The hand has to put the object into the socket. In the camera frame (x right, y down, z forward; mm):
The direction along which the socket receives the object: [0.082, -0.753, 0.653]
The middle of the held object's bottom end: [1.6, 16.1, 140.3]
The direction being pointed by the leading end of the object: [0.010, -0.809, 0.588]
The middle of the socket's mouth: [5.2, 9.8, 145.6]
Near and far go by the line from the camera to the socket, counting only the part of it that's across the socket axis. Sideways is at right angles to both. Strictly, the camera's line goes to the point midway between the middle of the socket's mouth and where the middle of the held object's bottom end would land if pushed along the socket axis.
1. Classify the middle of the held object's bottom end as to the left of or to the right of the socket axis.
Left

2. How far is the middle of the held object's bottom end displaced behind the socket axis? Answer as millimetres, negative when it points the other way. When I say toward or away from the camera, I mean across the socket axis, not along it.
0.3

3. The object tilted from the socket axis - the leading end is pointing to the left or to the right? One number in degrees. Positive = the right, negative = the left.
-4

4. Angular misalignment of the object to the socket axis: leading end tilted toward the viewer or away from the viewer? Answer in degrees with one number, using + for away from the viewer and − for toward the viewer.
-5
